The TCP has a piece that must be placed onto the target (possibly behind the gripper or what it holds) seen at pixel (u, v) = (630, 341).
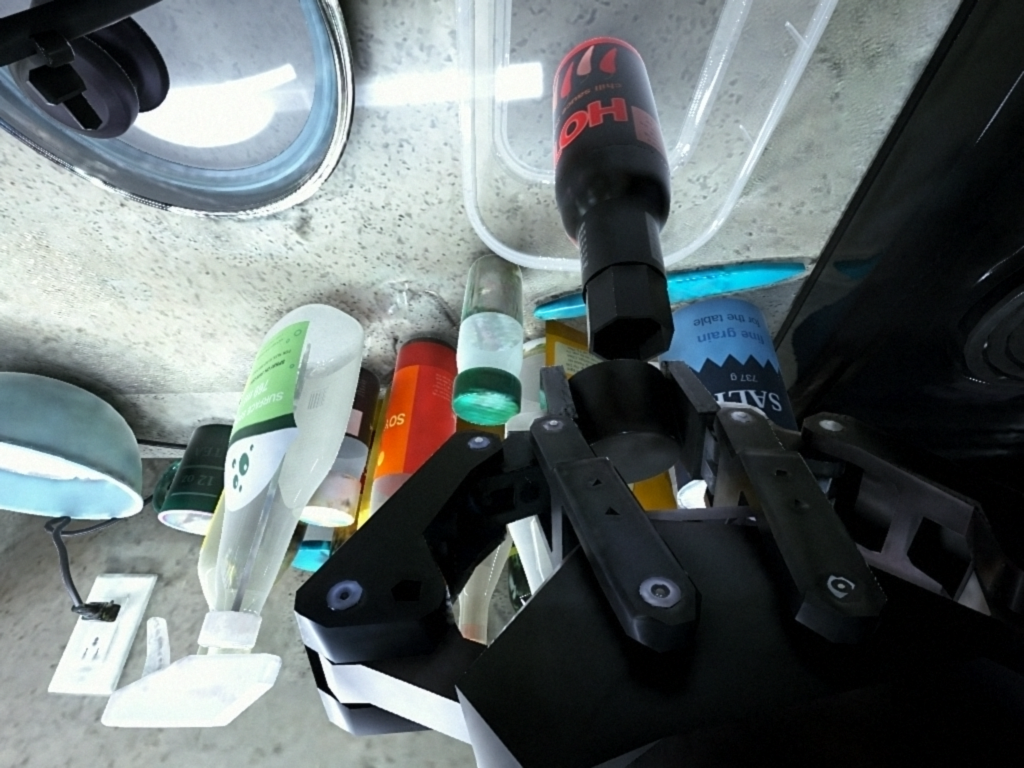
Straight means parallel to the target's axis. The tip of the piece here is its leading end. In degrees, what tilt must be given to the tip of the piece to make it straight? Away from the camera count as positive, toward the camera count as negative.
-4°

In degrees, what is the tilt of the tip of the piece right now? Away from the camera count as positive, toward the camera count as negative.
+4°

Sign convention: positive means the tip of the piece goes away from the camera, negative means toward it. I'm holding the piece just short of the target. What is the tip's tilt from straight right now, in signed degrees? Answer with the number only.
4

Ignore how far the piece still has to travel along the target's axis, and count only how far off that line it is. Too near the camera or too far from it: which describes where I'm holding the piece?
Too far from it.

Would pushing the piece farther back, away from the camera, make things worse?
Yes

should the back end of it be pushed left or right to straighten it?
left

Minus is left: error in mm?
-8 mm

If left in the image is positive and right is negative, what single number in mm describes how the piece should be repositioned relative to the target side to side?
-8 mm

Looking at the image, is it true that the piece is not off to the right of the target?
Yes
